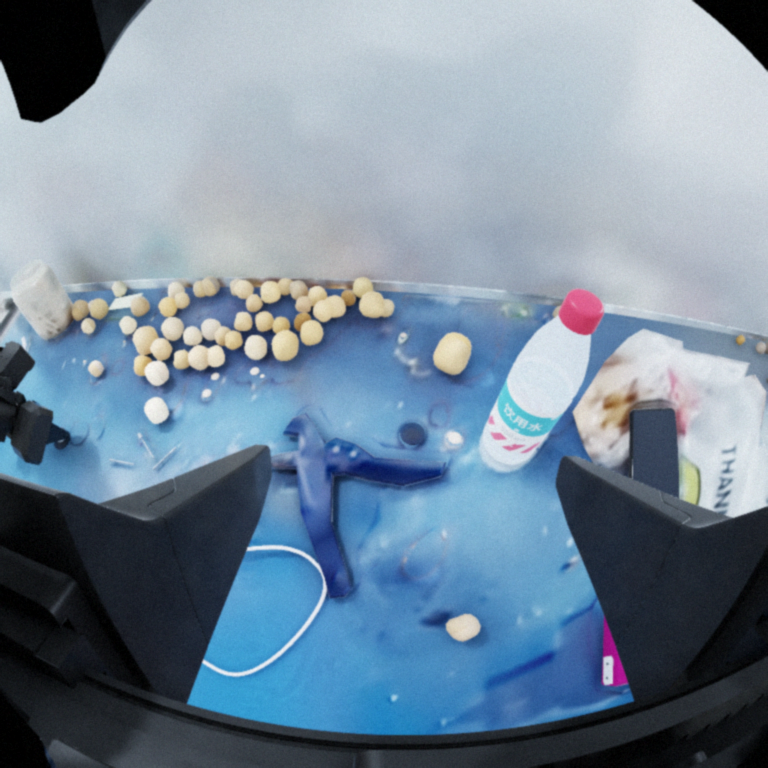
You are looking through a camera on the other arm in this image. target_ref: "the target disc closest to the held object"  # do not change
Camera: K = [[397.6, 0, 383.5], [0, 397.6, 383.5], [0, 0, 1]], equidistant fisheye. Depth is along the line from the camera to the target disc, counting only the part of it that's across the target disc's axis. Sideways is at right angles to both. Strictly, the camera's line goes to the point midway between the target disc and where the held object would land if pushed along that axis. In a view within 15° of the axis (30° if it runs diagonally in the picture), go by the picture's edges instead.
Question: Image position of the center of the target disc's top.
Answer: [61, 439]
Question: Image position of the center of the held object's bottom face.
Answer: [62, 435]
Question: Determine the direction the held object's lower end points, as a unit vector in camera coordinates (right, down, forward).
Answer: [0.12, 0.56, 0.82]
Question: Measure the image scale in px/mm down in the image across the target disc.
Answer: 0.7
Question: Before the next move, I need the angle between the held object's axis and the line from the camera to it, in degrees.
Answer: 58°
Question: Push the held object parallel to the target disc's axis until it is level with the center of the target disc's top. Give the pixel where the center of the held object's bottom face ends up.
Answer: [64, 437]
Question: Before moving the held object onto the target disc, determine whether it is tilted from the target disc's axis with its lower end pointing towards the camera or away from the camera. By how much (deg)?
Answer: towards, 8°
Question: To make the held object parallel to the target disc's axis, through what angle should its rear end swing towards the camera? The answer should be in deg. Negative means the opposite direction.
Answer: 8
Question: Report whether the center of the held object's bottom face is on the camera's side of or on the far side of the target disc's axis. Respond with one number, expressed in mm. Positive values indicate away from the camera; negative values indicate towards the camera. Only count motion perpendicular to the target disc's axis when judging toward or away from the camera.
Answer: -1
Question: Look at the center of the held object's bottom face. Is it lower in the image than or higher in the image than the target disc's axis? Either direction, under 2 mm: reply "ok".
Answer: higher
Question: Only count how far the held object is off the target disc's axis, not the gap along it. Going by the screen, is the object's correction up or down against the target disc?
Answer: The correction is down on the screen.
